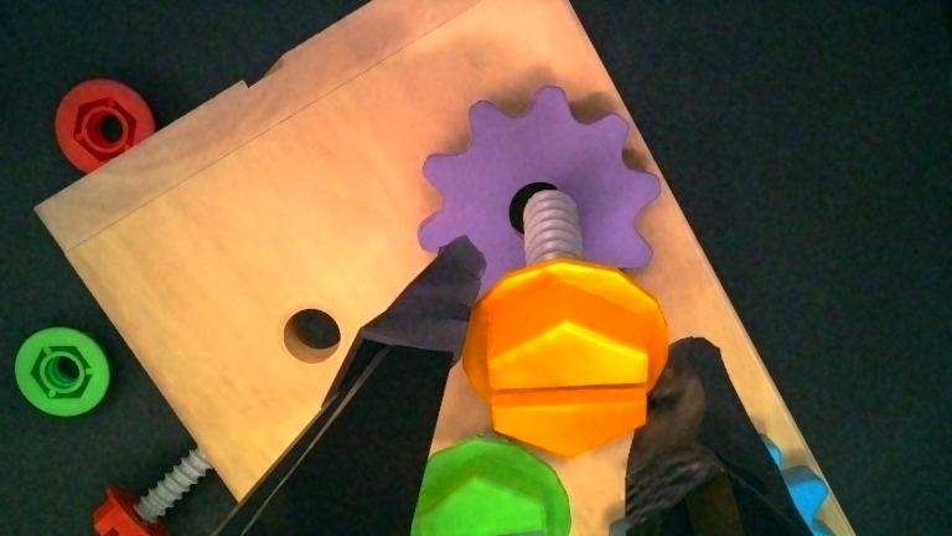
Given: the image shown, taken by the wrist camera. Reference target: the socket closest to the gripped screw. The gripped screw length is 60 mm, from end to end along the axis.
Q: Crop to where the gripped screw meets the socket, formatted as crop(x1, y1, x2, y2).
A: crop(400, 100, 630, 330)
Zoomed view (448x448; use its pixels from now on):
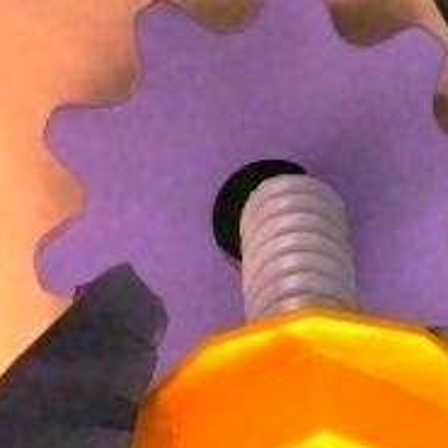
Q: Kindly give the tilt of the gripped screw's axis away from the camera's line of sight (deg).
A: 29
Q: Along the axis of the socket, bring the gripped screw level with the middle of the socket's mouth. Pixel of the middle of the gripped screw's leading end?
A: (288,211)
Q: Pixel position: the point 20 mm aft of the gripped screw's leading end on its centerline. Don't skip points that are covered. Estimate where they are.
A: (303,314)
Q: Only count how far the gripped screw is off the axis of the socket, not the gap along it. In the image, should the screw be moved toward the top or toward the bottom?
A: Bottom
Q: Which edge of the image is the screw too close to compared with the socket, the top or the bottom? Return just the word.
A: top
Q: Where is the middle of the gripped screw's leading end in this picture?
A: (293,216)
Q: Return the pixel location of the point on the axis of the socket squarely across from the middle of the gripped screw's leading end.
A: (276,224)
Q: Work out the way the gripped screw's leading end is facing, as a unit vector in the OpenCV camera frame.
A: [0.03, -0.54, 0.84]
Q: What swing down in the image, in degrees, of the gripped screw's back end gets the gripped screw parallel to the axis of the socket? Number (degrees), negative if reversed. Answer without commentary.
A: -21
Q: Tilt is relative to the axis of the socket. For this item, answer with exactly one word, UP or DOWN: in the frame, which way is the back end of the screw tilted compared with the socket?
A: DOWN
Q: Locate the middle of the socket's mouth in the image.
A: (272,219)
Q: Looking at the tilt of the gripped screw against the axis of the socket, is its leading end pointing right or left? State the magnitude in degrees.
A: 3° right
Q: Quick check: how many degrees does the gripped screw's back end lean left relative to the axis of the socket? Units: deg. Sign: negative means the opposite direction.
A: 3
